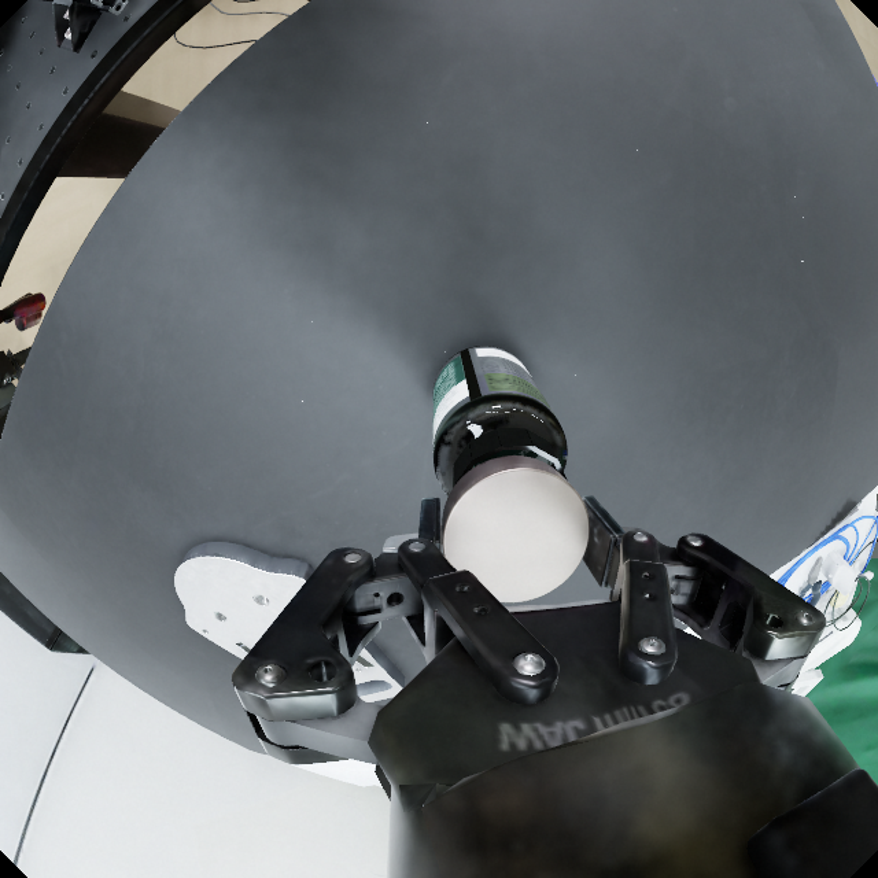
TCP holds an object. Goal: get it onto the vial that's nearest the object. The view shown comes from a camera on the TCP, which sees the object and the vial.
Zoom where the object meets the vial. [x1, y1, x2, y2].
[410, 420, 630, 640]
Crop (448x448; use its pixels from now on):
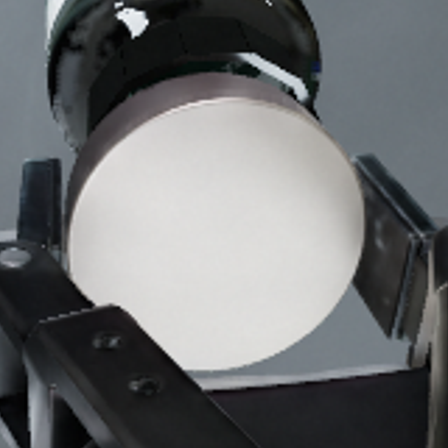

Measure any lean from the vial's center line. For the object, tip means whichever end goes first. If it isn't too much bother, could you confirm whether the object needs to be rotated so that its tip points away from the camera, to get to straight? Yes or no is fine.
No

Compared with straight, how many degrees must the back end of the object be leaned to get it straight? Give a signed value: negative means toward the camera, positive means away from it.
+16°

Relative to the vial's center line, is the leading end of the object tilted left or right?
Left

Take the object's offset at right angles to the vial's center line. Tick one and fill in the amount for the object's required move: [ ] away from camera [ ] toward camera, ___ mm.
Toward camera, 5 mm
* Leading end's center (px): x=204, y=205
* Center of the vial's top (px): x=207, y=153
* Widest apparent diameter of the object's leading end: 276 px
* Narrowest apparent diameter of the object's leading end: 245 px
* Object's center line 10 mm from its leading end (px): x=213, y=227
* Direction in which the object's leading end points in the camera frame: [-0.01, -0.21, 0.98]
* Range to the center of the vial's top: 17.1 cm
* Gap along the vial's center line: 10 mm
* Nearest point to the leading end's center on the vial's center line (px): x=215, y=184
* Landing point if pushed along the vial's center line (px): x=197, y=175
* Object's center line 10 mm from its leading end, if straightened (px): x=212, y=240
